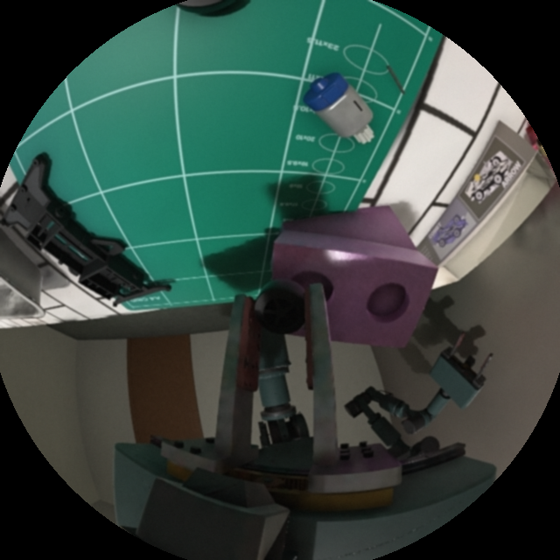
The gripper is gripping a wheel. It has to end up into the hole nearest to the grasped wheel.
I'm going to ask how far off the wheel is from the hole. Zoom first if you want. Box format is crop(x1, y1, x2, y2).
crop(220, 240, 350, 370)
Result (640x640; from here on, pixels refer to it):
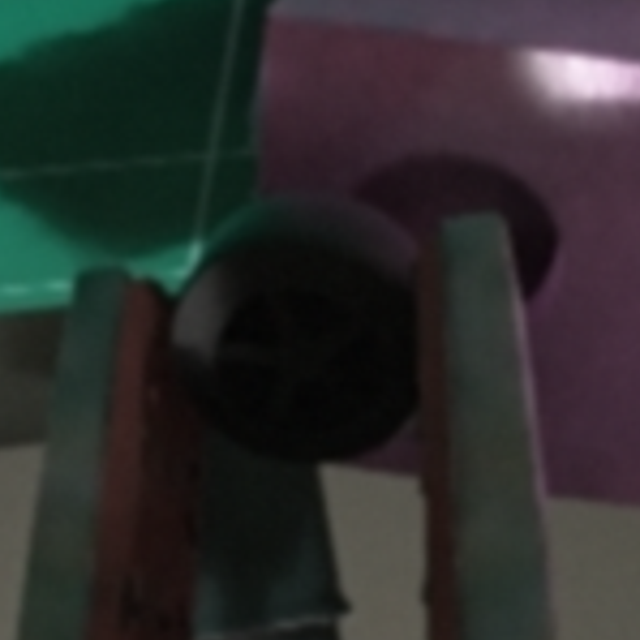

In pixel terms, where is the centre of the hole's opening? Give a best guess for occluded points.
[442, 263]

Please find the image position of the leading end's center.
[317, 303]

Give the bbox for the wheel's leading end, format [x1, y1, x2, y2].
[197, 187, 441, 407]

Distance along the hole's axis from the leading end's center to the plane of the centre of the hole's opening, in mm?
14.6 mm

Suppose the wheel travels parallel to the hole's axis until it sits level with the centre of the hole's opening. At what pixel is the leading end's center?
[340, 234]
